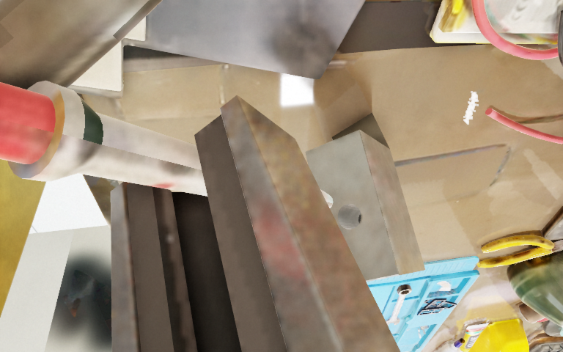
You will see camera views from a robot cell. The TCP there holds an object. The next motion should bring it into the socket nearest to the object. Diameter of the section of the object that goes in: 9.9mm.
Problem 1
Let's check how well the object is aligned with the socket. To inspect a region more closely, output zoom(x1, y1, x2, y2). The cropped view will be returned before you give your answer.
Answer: zoom(310, 170, 410, 270)
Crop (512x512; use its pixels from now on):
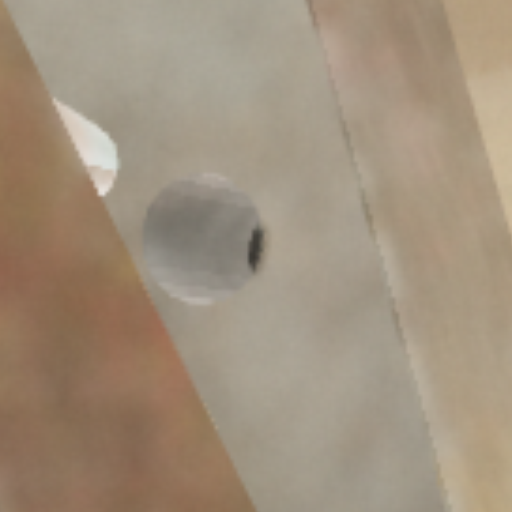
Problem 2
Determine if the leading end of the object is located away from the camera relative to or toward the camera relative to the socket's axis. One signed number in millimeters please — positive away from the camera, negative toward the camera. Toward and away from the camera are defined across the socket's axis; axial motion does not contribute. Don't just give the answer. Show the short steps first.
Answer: Leading end at (78, 163), socket at (201, 238)
Gap along the axis ≈ 27.6 mm
Pushed straight in, it lands at (228, 194)
Its miss has a component of 19.2 px toward the camera
Scale that way ≈ 11.13 px/mm
Offset = 19.2 / 11.13 = 1.7 mm
So: -1.7
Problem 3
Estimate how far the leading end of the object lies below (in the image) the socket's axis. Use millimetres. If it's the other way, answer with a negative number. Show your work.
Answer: Leading end at (78, 163), socket at (201, 238)
Gap along the axis ≈ 27.6 mm
Pushed straight in, it lands at (228, 194)
Its miss has a component of 47.5 px up in the image
Scale that way ≈ 11.92 px/mm
Offset = 47.5 / 11.92 = 4.0 mm
So: -4.0
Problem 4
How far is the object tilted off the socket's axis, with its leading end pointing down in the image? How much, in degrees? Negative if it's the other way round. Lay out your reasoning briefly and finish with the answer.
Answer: Leading end at (78, 163)
10 mm back along its center line: (22, 149)
If it were straight, that would be at (12, 150)
The difference has a component of 2.0 px up in the image
At about 14.65 px/mm, that's 2.0 / 14.65 = 0.1 mm
Its back end leans asin(0.1 / 10) = 1° that way, so its leading end points down in the image
So: 1
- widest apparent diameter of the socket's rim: 132 px
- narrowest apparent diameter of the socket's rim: 121 px
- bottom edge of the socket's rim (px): (190, 303)
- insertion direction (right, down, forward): [0.55, 0.15, 0.82]
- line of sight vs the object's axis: 23 degrees
